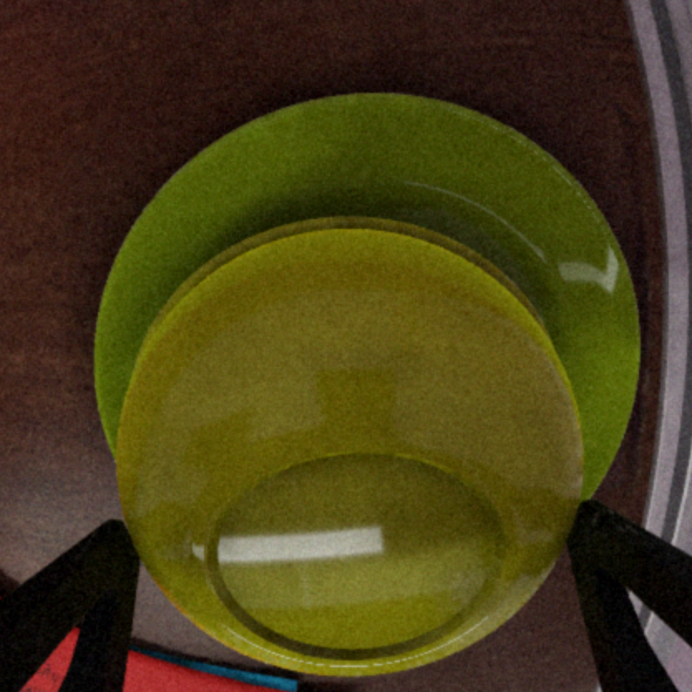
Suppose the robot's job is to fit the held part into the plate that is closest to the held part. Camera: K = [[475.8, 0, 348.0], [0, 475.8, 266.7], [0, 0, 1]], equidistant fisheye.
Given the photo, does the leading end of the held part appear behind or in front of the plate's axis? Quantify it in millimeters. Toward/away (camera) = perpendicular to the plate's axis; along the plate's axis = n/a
8.8 mm behind
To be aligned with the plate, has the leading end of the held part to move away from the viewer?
no
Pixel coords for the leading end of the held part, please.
(348, 447)
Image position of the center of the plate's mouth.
(382, 405)
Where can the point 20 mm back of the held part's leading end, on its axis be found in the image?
(352, 489)
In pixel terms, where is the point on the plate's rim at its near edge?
(328, 105)
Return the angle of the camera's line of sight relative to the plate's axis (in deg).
23.3
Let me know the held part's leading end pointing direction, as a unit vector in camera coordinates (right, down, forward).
[-0.03, -0.12, 0.99]
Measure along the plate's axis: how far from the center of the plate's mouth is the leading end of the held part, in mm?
2.3 mm
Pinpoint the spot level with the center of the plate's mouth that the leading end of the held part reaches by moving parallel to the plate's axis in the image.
(348, 443)
